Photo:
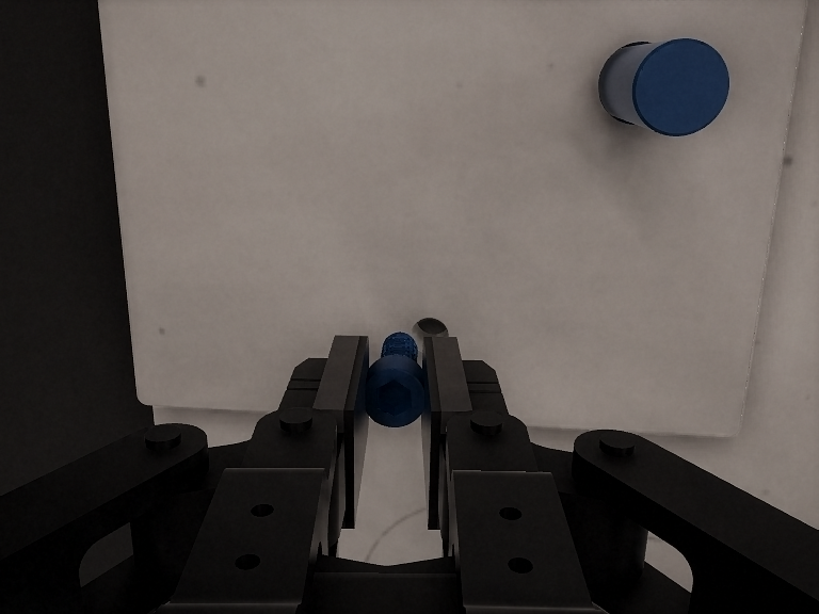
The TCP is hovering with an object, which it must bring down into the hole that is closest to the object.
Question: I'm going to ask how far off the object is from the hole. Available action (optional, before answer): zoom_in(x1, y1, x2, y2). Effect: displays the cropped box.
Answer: zoom_in(320, 260, 480, 420)
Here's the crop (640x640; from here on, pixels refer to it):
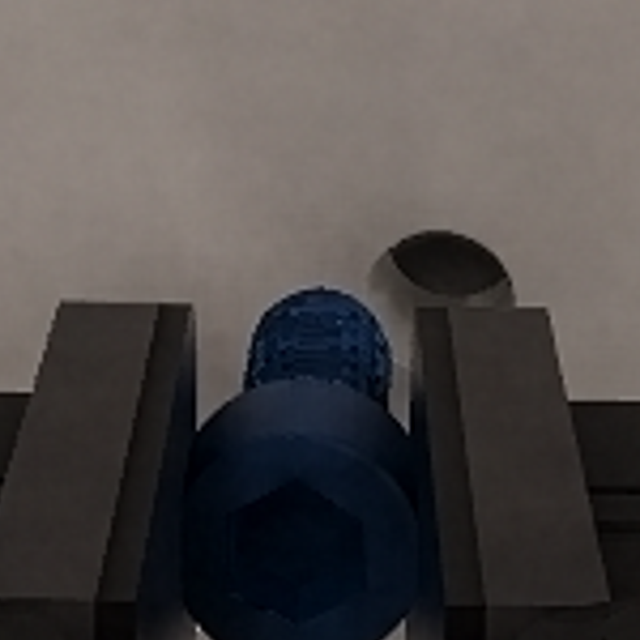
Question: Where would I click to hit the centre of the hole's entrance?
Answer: (438, 304)
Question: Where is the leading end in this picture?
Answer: (320, 355)
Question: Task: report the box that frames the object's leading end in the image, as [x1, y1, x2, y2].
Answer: [248, 287, 392, 422]
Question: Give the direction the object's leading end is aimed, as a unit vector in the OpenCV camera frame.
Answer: [0.03, -0.29, 0.96]
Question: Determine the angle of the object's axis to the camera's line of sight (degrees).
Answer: 20°
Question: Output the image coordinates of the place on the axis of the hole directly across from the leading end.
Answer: (426, 361)
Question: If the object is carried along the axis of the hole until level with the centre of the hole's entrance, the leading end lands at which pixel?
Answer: (337, 299)
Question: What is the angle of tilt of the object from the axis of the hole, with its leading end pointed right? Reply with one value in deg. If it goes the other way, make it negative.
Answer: -4
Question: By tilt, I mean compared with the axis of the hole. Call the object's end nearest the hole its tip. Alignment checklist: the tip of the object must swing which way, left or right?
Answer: right
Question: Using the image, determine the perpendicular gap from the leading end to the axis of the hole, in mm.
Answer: 6.1 mm
